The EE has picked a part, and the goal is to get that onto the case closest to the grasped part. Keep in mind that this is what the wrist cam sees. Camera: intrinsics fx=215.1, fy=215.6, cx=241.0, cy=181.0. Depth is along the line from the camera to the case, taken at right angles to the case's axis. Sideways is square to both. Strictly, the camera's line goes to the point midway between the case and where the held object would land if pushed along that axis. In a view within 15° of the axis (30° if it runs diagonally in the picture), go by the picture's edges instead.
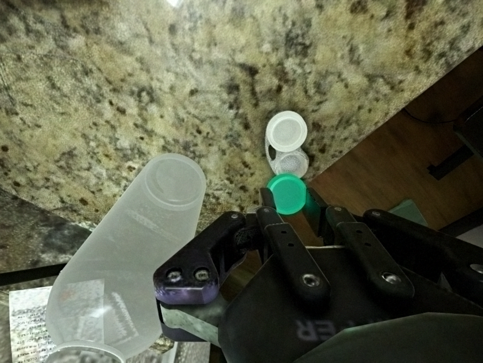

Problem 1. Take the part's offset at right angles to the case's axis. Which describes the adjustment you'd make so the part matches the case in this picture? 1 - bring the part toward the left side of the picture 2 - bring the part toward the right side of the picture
2
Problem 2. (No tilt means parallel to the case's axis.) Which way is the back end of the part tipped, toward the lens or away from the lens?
Toward the lens
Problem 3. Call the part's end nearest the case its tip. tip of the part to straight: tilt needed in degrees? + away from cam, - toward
-22.4°
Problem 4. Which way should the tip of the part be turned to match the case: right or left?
Right
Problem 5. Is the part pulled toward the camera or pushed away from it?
pushed
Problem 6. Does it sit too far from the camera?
Yes.
